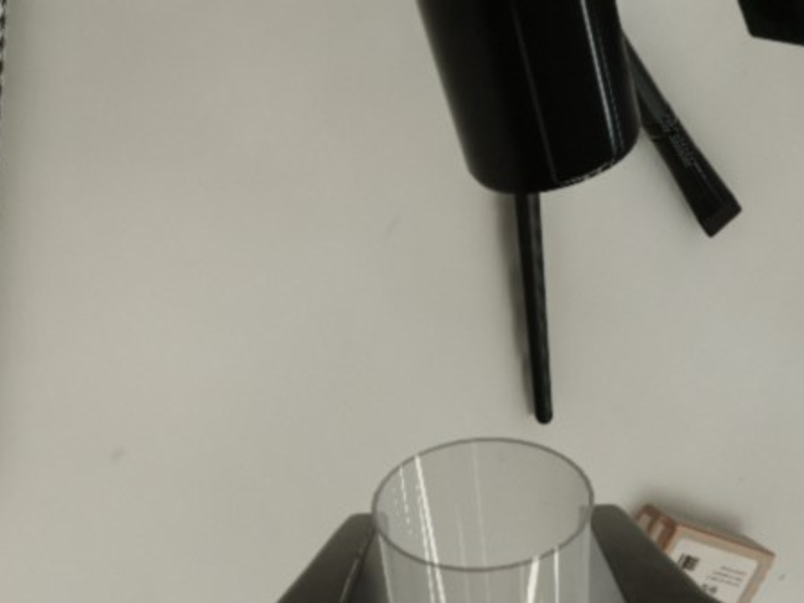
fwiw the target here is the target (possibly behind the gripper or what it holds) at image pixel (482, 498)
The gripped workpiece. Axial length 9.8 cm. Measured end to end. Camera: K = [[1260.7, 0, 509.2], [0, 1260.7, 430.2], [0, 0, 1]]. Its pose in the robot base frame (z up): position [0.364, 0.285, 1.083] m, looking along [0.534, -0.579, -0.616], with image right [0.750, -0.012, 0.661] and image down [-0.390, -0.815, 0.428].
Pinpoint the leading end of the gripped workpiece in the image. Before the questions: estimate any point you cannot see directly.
(556, 155)
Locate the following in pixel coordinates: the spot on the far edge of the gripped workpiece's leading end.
(550, 119)
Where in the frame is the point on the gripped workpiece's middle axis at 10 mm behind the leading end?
(528, 50)
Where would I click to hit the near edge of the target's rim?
(482, 566)
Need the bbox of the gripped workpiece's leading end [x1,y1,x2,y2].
[470, 113, 643, 201]
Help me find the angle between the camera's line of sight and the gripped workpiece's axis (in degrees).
65 deg
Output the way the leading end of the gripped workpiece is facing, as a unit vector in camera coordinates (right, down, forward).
[0.26, 0.77, 0.59]
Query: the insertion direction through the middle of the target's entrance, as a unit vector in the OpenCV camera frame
[0.04, 0.83, 0.55]
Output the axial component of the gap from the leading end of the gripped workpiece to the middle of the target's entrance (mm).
33.8 mm
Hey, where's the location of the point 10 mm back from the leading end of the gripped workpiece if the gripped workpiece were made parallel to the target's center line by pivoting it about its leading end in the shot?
(553, 44)
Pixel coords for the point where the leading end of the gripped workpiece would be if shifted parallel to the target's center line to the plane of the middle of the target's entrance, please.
(563, 462)
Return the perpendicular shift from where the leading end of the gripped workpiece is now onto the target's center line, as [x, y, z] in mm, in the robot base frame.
[-10.2, -0.1, -1.1]
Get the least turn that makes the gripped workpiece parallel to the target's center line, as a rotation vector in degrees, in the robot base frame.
[5, -1, -12]
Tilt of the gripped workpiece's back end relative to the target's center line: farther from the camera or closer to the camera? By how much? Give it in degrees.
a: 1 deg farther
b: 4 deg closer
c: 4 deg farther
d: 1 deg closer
b
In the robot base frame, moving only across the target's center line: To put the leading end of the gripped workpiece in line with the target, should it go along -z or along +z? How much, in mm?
-z, 1.1 mm
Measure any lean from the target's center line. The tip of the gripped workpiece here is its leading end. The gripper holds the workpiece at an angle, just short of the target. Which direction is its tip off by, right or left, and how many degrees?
Right, 12 degrees
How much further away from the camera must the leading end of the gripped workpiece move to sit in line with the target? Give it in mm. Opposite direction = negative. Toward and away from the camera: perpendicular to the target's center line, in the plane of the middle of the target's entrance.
-5.8
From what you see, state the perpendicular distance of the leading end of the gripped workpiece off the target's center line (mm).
10.3 mm
